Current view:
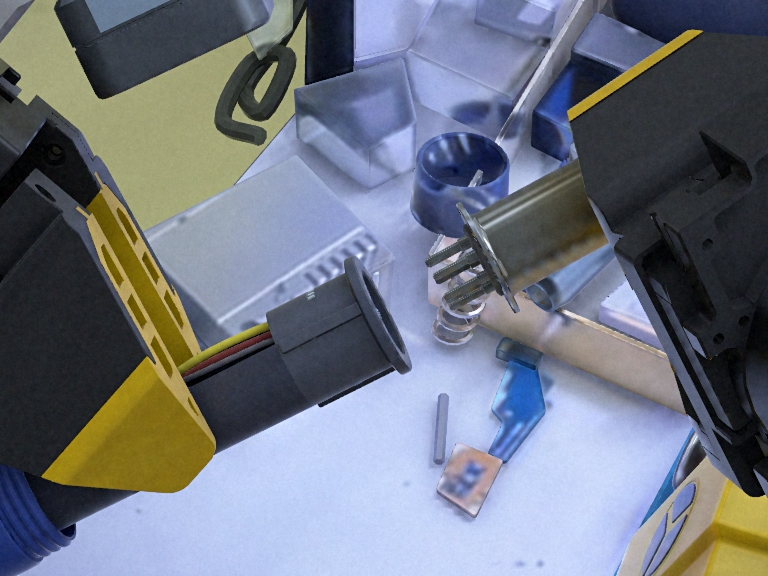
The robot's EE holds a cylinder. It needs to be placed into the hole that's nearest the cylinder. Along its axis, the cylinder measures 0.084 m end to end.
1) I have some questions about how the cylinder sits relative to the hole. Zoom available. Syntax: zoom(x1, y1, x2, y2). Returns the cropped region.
zoom(300, 160, 620, 480)
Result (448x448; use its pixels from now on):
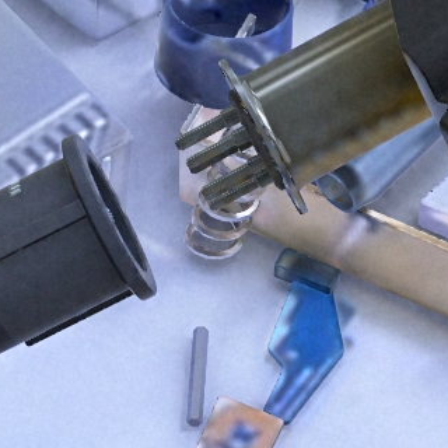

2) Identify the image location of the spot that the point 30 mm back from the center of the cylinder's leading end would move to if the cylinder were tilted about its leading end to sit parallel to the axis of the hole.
(355,93)

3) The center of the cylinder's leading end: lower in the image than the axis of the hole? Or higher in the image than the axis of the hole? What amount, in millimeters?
0.0 mm

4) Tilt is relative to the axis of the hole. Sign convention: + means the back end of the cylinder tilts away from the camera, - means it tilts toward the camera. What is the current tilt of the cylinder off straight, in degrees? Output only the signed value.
+4

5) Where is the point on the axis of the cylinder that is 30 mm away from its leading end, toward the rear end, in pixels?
(352,88)

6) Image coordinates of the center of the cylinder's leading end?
(192,175)

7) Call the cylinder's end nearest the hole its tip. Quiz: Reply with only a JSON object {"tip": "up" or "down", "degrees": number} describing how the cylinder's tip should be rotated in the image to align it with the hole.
{"tip": "up", "degrees": 2}

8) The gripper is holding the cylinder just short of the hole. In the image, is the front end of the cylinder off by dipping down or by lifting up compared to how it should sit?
down

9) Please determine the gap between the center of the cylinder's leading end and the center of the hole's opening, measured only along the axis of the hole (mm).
14.1 mm

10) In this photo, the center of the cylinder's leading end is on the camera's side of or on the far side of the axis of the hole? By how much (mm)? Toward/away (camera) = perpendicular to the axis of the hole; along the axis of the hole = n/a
Hard to tell from this view: probably between 2.0 mm to the camera's side and 9.0 mm to the far side. A closer look or another angle would help.

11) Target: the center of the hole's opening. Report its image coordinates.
(116,213)

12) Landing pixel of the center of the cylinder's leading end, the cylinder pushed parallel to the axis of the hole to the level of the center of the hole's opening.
(116,213)

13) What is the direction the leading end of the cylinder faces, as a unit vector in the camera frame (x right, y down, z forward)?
[-0.88, 0.48, 0.02]
